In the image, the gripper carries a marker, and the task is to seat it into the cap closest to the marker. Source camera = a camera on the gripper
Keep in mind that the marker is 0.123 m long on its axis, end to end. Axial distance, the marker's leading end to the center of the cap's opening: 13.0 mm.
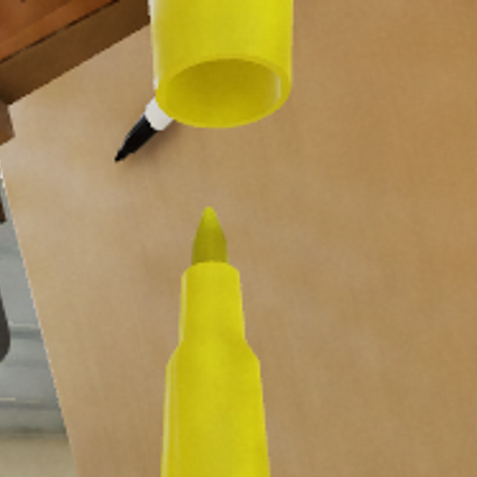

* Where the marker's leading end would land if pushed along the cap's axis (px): (203, 37)

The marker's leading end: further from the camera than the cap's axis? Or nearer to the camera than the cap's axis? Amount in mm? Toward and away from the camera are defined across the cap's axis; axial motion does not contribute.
9 mm nearer

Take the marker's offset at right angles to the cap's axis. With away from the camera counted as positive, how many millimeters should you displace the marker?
9 mm
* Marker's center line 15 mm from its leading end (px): (213, 378)
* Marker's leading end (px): (208, 210)
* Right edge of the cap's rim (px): (282, 90)
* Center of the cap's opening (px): (222, 94)

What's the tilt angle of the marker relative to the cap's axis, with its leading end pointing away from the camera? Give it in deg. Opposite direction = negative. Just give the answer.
+14

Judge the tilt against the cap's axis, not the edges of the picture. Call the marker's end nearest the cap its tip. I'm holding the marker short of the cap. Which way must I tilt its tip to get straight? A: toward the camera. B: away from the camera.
A
